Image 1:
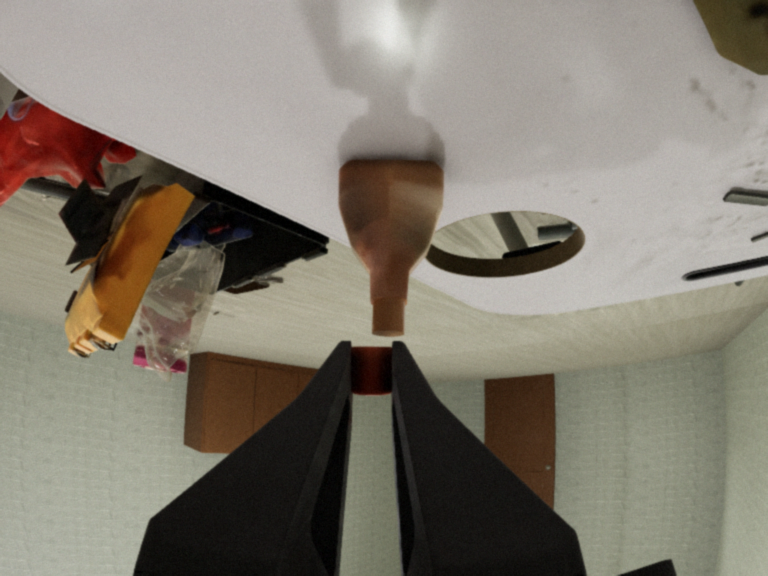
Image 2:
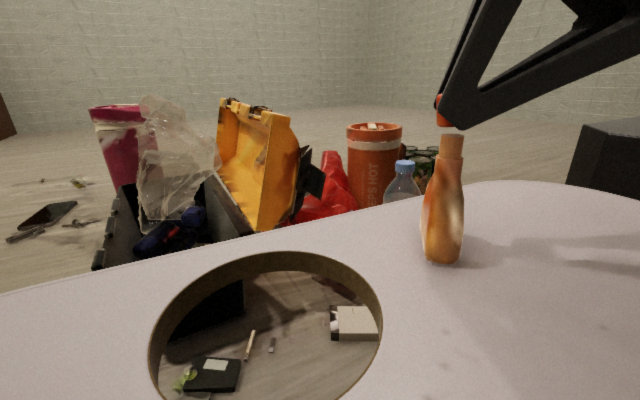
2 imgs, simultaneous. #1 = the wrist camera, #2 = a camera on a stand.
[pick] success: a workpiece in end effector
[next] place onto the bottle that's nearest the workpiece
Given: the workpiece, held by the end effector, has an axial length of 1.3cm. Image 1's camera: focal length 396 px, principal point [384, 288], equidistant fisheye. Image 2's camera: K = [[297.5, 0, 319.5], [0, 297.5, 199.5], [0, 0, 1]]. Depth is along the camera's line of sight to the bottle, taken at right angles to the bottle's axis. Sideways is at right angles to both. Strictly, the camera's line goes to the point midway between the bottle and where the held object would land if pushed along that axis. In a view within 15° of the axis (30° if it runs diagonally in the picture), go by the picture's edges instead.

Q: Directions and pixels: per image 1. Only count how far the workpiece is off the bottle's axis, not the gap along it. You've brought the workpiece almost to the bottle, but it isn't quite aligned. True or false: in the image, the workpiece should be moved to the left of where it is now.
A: False
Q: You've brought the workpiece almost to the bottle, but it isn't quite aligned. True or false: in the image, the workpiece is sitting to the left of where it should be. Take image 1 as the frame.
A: True
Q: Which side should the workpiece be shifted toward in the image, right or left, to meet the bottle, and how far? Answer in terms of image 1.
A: Right, 5 mm
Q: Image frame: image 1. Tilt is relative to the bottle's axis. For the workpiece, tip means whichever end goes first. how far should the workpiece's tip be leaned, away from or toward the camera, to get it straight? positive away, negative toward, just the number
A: +8.3°
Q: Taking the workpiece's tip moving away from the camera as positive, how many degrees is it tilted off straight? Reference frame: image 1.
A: -8.3°
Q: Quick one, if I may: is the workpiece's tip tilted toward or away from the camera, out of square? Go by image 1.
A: Toward
